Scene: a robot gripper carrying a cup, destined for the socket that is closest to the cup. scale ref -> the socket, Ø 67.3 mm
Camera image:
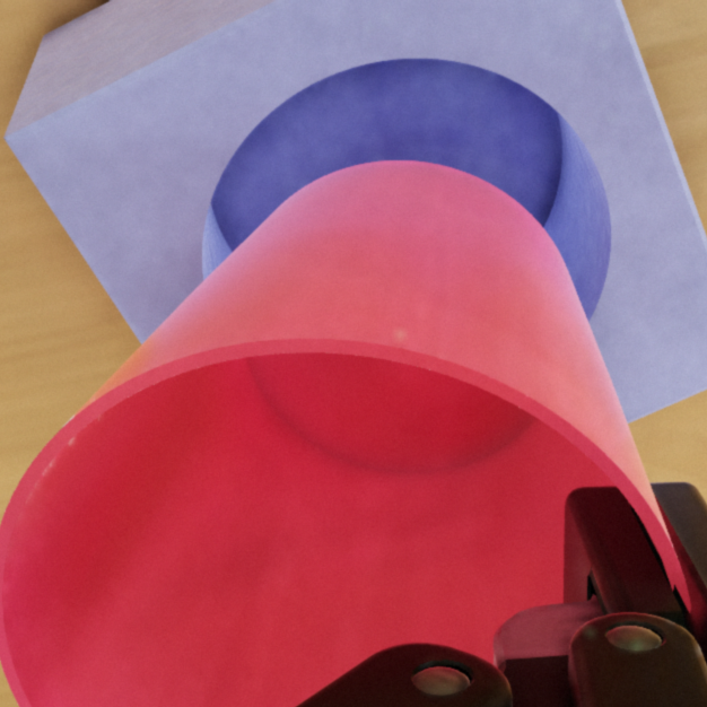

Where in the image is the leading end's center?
[404, 325]
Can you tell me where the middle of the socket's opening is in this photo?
[409, 261]
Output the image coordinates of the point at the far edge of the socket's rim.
[448, 427]
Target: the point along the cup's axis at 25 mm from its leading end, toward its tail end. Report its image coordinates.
[389, 398]
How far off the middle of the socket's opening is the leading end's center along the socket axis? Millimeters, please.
6.1 mm
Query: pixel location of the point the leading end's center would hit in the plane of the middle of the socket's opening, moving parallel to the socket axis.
[400, 308]
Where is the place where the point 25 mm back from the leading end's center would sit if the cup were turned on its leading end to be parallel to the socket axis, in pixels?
[422, 405]
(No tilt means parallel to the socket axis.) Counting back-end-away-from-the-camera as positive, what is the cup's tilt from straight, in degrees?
-5 degrees
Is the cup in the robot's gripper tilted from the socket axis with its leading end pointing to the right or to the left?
Right
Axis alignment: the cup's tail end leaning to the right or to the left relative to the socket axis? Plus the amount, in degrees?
10° left
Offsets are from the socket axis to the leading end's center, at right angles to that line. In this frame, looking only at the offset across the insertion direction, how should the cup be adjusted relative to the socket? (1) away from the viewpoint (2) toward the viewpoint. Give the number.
2
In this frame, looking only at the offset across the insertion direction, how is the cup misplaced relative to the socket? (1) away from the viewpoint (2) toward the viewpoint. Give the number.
1
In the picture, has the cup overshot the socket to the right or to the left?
It has overshot to the left.
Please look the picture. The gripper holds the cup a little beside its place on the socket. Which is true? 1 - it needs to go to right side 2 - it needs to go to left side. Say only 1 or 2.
1
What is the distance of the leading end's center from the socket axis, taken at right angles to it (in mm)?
8.7
